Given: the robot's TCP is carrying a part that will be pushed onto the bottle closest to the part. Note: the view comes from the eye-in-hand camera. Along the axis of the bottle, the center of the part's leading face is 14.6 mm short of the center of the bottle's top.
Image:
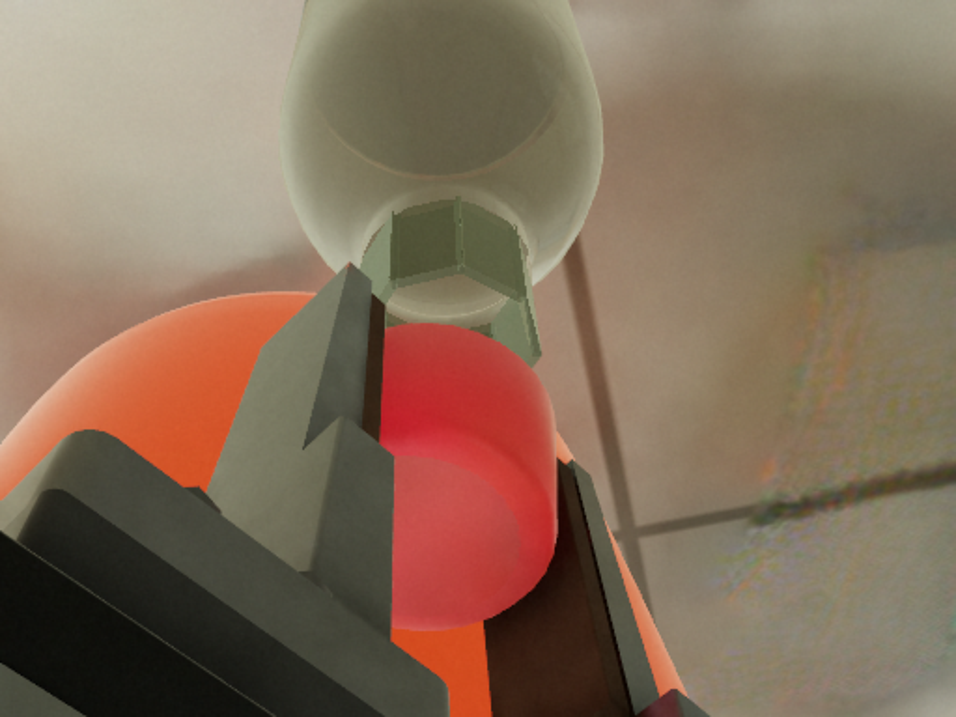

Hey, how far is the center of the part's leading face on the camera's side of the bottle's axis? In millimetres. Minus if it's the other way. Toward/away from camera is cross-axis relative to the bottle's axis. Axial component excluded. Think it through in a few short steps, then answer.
Leading end at [433, 421], bottle at [448, 345]
Gap along the axis ≈ 14.6 mm
Pushed straight on, it lands at [432, 356]
Its miss has a component of 10.0 px away from the camera
Scale that way ≈ 5.96 px/mm
Offset = 10.0 / 5.96 = 1.7 mm
Answer: -1.7
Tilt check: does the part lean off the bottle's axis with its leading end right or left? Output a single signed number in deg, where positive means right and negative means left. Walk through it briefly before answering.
Leading end at [433, 421]
20 mm back along its center line: [417, 523]
If it were straight, that would be at [434, 529]
The difference has a component of 16.6 px left
At about 8.82 px/mm, that's 16.6 / 8.82 = 1.9 mm
Its tail end leans asin(1.9 / 20) = 5° that way, so its leading end points right
Answer: 5
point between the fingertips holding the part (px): [432, 417]
